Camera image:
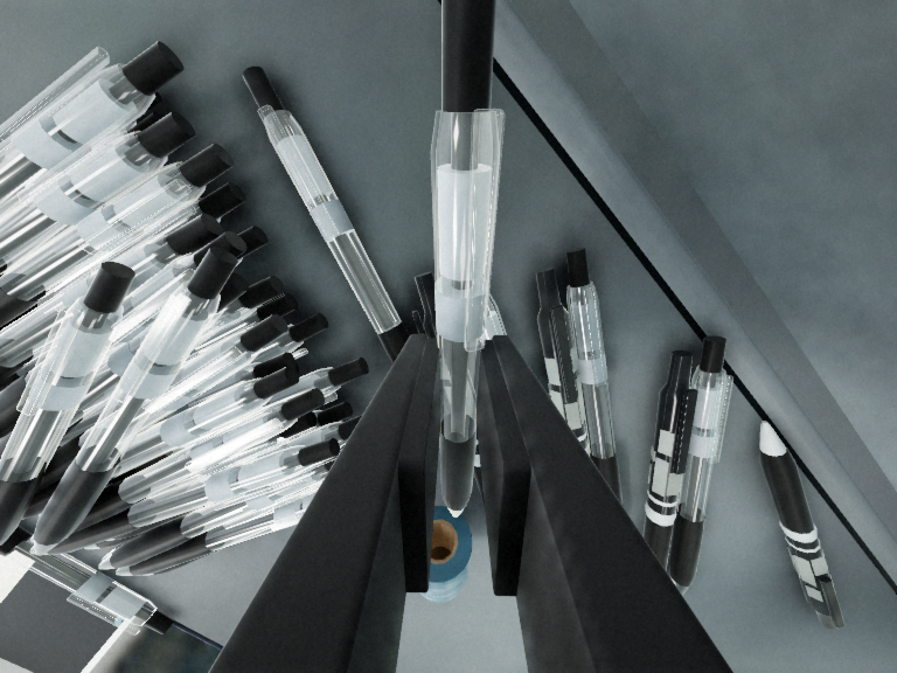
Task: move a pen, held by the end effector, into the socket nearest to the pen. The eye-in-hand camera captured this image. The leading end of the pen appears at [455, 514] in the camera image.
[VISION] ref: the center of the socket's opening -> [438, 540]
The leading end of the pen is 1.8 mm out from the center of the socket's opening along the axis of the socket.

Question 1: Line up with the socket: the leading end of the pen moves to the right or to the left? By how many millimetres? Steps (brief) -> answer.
Leading end at [455, 514], socket at [438, 540]
Gap along the axis ≈ 1.8 mm
Pushed straight in, it lands at [455, 516]
Its miss has a component of 17.5 px to the right
Scale that way ≈ 2.58 px/mm
Offset = 17.5 / 2.58 = 6.8 mm
Final answer: left, 6.8 mm

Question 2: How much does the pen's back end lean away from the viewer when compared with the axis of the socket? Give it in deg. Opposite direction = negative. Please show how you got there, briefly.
If it were straight, the pen would be seen about 20° from end-on
It's seen about 22° from end-on
Its back end leans 22 - 20 = 2° away from the viewer, so its leading end points toward the viewer
Final answer: +2

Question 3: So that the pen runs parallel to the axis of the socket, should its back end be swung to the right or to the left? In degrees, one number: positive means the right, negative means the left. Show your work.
Leading end at [455, 514]
50 mm back along its center line: [457, 441]
If it were straight, that would be at [457, 447]
The difference has a component of 0.1 px to the left
At about 3.42 px/mm, that's 0.1 / 3.42 = 0.0 mm
Its back end leans asin(0.0 / 50) = 0° that way
Final answer: 0

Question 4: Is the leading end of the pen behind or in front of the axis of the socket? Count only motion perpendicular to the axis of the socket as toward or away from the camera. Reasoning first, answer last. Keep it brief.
Leading end at [455, 514], socket at [438, 540]
Gap along the axis ≈ 1.8 mm
Pushed straight in, it lands at [455, 516]
Its miss has a component of 24.1 px away from the viewer
Scale that way ≈ 2.88 px/mm
Offset = 24.1 / 2.88 = 8.4 mm
Final answer: behind
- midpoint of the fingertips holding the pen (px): [458, 380]
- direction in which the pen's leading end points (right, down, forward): [0.00, 0.78, 0.62]
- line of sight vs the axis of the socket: 16°
